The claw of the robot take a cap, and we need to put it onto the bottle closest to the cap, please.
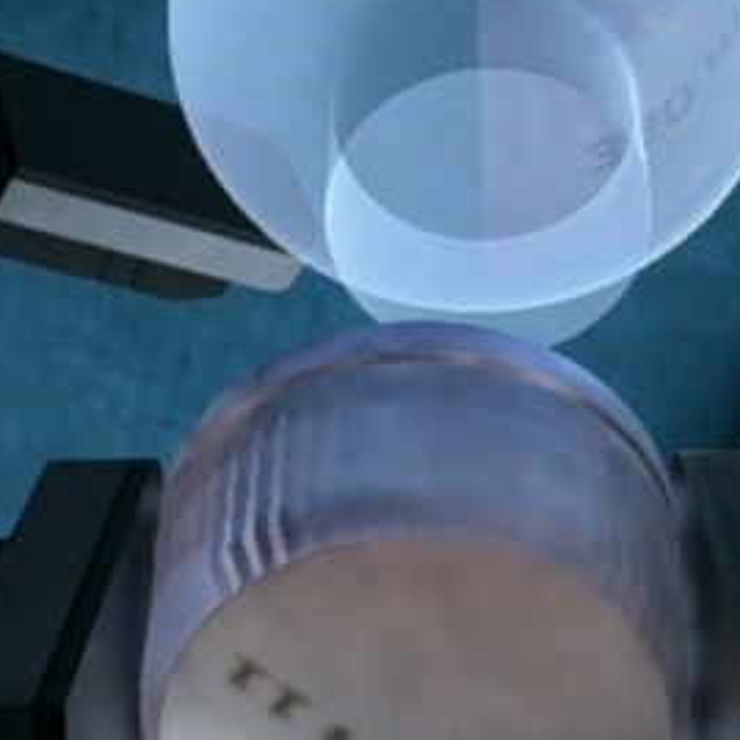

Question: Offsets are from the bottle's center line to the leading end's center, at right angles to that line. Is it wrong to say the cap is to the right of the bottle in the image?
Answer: Yes
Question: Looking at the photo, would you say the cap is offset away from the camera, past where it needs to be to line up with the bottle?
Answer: Yes
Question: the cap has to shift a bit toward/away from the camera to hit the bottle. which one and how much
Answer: toward, 4.6 mm
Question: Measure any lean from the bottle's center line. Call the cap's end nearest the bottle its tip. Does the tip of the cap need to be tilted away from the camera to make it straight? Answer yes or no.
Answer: yes
